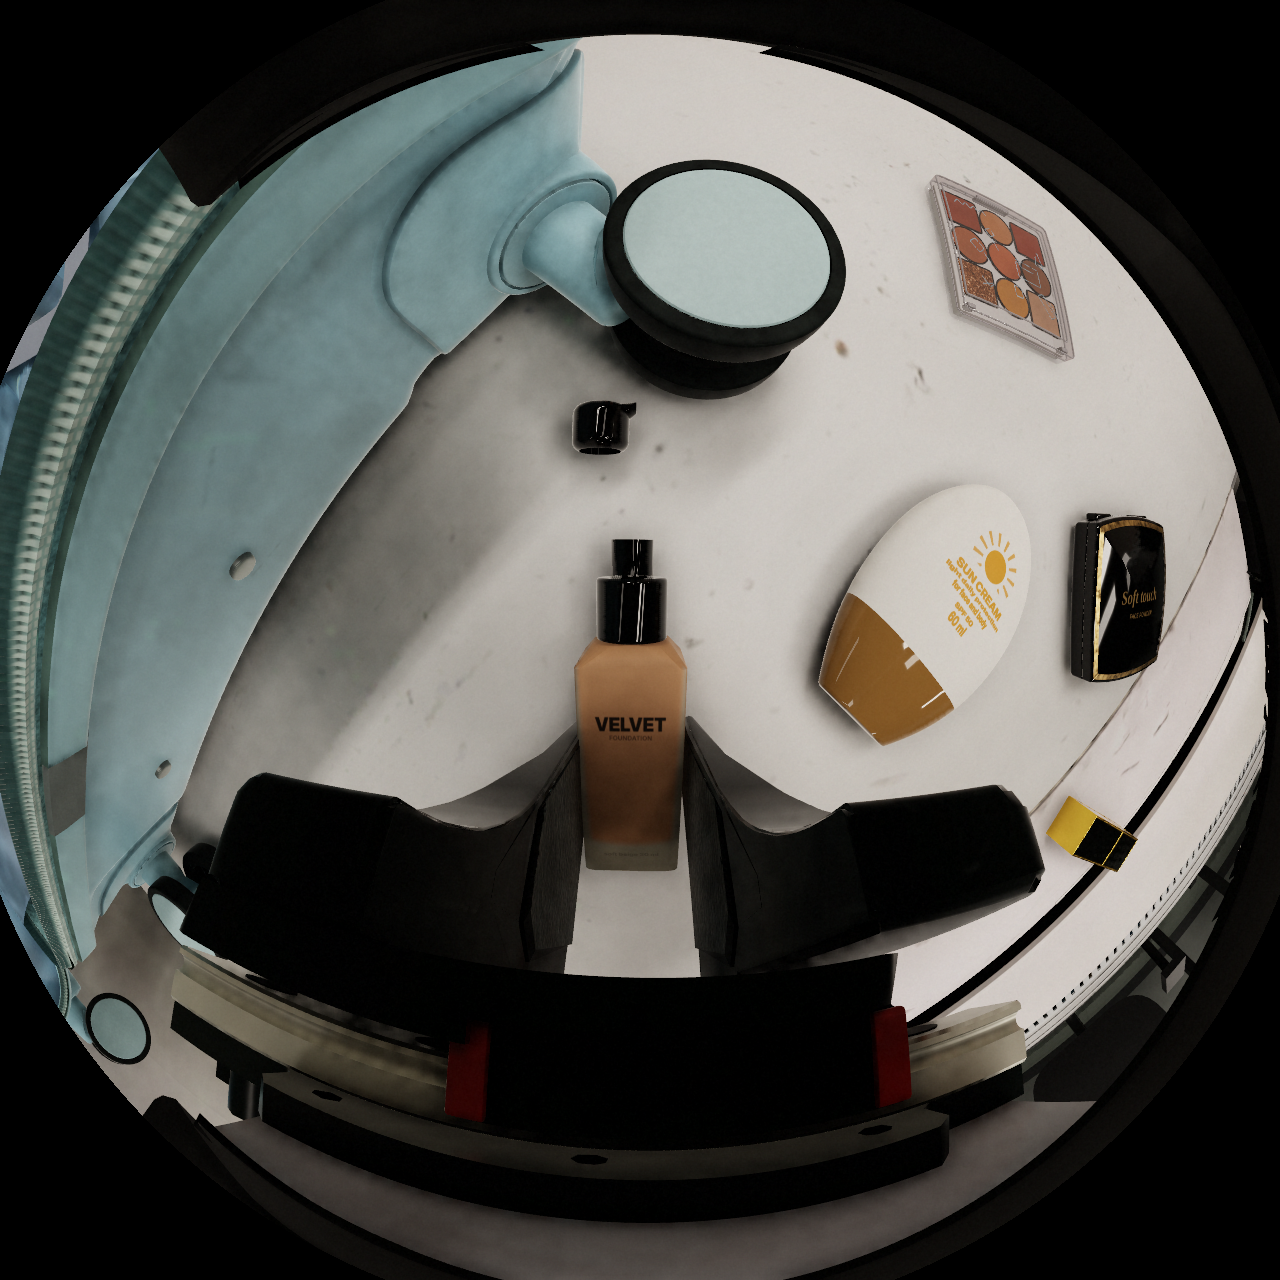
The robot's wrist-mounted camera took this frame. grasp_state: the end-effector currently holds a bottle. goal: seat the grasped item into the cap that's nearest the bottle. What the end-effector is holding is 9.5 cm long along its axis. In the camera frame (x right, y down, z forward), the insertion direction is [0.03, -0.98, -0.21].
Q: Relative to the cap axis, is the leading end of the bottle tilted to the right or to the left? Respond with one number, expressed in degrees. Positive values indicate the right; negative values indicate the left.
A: -1.2
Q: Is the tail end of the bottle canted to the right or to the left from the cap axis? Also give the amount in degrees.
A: right, 1.2°
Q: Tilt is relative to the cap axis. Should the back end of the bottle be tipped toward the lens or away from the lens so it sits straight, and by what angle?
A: Away from the lens, 1.6°
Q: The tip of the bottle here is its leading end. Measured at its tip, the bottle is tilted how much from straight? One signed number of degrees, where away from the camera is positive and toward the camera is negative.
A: +1.6°
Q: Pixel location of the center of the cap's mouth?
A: [599, 451]
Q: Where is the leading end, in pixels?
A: [632, 539]
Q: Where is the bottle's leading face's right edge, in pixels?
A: [653, 539]
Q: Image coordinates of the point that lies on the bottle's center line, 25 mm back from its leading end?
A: [632, 631]
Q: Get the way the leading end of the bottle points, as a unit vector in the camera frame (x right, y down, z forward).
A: [0.00, -0.98, -0.19]
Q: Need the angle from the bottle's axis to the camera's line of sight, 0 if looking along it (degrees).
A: 88.6°
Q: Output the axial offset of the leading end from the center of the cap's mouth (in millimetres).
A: 23.6 mm
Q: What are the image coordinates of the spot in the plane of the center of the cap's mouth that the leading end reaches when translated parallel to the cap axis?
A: [634, 452]
